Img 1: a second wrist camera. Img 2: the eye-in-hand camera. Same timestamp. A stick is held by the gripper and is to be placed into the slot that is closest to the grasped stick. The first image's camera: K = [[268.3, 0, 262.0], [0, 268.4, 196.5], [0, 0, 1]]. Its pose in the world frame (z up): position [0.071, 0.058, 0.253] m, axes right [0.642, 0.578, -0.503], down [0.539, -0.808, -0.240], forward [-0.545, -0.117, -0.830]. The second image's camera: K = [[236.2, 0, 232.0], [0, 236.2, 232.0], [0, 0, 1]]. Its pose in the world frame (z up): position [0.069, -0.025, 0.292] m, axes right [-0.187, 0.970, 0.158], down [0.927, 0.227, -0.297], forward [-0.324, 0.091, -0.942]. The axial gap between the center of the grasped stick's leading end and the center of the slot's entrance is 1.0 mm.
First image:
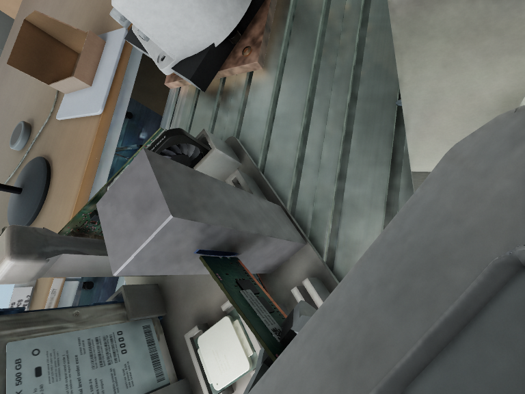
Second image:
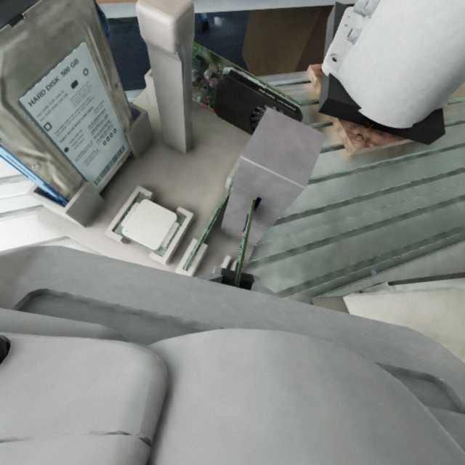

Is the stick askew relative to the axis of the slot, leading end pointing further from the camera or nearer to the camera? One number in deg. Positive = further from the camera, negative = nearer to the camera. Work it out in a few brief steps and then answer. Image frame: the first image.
If it were straight, the stick would be seen about 66° from end-on
It's seen about 59° from end-on
Its back end leans 66 - 59 = 7° nearer to the camera, so its leading end points further from the camera
Answer: 7
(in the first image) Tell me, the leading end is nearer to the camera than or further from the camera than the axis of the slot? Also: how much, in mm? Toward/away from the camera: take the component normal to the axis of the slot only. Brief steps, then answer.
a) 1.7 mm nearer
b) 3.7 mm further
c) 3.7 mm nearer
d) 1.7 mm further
The first image: leading end at (219, 257), slot at (217, 253)
The second image: leading end at (250, 208), slot at (254, 207)
Let g be the gap along the axis, d the offset away from the first image's camera, and s the offset to the right in the first image
s ≈ 0.0 mm
In the first image it looks 2.5 mm out along the axis: 0.91 g + 0.41 d = 2.5
In the second image it looks -2.1 mm across the axis (right is positive): -0.57 d + 0.82 s = -2.1
Solving: g = 1.1 mm, d = 3.7 mm
Answer: b
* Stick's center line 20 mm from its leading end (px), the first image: (240, 283)
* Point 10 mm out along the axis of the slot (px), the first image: (225, 269)
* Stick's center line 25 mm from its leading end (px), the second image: (244, 239)
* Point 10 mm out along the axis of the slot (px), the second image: (248, 218)
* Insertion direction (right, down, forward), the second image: [0.42, -0.84, 0.34]
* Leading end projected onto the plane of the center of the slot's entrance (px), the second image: (250, 207)
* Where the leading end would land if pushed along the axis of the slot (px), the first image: (219, 255)
